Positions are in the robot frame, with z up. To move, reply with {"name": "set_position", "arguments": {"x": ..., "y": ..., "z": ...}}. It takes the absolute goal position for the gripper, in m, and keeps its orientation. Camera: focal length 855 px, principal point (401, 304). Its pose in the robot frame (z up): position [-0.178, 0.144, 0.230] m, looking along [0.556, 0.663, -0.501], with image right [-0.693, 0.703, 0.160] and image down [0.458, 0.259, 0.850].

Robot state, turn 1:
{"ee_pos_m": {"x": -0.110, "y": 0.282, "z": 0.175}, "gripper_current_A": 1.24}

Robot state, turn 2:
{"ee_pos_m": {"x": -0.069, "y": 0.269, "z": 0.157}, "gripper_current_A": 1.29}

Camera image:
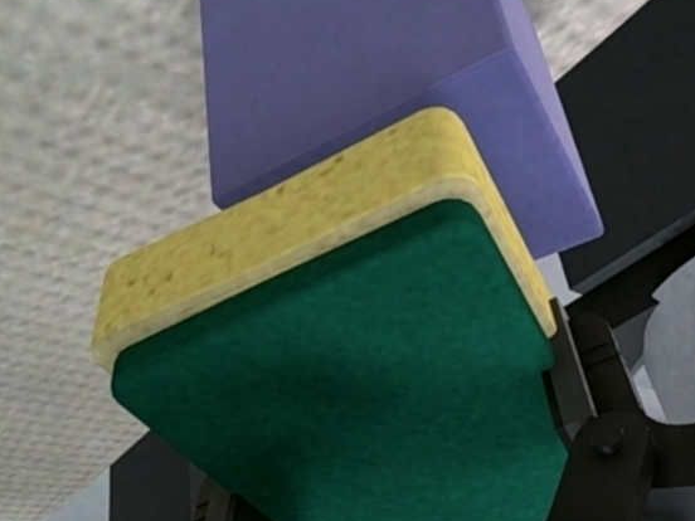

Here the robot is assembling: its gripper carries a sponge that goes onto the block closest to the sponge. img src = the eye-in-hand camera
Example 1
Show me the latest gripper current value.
1.29 A
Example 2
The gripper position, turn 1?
{"x": -0.110, "y": 0.282, "z": 0.175}
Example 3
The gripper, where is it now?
{"x": -0.069, "y": 0.269, "z": 0.157}
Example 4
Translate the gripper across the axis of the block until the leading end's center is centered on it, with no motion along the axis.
{"name": "set_position", "arguments": {"x": -0.081, "y": 0.273, "z": 0.157}}
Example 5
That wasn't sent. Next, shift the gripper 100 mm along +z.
{"name": "set_position", "arguments": {"x": -0.069, "y": 0.269, "z": 0.257}}
